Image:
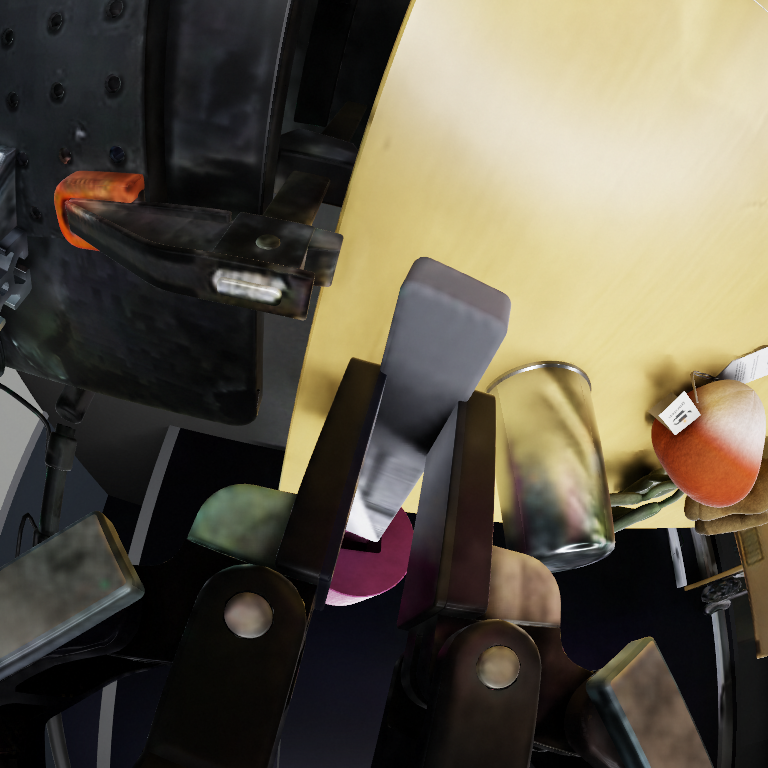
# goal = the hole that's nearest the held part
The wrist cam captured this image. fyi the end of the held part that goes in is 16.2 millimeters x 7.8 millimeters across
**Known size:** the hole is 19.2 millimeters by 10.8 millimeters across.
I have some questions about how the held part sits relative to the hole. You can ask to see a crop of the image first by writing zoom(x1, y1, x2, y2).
zoom(290, 430, 440, 580)
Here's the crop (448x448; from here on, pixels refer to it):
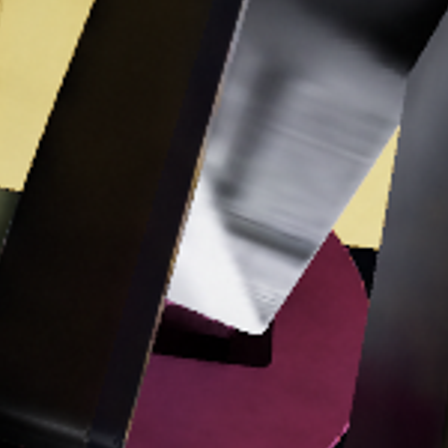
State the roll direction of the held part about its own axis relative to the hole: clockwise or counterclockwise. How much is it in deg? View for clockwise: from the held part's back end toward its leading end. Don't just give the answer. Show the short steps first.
Across its leading end, its midline runs from x=162, y=271 to x=269, y=312
Matched to the hole, that would run from x=158, y=285 to x=272, y=298
So it's rolled about 16° clockwise
So: 16° clockwise
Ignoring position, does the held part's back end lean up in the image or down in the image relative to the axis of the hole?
down
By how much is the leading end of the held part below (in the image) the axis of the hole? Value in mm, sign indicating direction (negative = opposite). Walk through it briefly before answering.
Leading end at x=215, y=292, hole at x=204, y=322
Gap along the axis ≈ 1.0 mm
Pushed straight in, it lands at x=213, y=294
Its miss has a component of 29.4 px up in the image
Scale that way ≈ 6.94 px/mm
Offset = 29.4 / 6.94 = 4.2 mm
So: -4.2
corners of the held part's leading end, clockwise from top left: x=172, y=246, x=278, y=287, x=259, y=338, x=151, y=296
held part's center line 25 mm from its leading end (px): x=239, y=241
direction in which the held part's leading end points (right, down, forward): [-0.16, 0.57, 0.80]
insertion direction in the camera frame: [-0.28, 0.58, 0.76]
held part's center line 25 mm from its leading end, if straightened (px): x=265, y=235
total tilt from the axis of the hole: 7°
